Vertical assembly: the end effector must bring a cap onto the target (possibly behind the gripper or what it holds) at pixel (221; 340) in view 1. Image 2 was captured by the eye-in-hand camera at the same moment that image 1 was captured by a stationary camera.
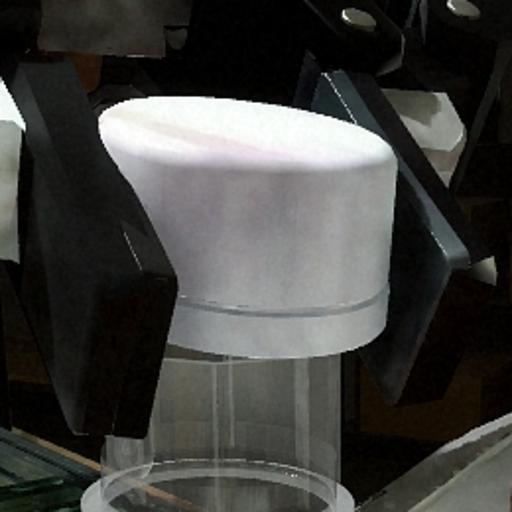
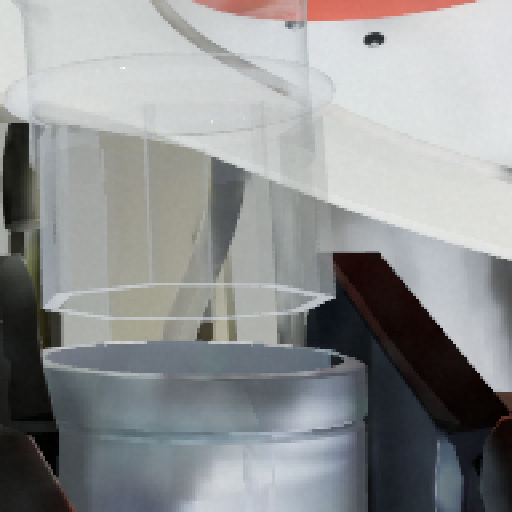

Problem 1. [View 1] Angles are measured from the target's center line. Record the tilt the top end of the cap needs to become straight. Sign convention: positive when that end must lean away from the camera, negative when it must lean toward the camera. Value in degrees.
11°

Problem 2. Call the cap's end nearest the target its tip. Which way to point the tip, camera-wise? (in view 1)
Toward the camera.

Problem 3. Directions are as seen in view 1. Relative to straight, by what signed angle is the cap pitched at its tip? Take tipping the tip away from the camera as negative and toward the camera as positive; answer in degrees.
-11°

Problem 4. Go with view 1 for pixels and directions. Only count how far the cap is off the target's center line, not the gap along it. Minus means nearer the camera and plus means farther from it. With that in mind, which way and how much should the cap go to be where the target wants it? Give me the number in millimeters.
+2.8 mm

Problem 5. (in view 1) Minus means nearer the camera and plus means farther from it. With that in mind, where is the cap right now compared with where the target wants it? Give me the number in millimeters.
-2.8 mm

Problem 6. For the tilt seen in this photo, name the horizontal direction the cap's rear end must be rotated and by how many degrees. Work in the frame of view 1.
Left, 5°

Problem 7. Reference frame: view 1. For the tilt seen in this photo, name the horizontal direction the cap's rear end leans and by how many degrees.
Right, 5°

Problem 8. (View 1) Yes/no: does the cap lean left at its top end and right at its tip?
no

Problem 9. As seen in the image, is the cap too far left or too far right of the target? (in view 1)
Too far right

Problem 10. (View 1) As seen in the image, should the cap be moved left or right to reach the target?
Left

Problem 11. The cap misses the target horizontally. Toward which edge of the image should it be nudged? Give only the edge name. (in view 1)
left
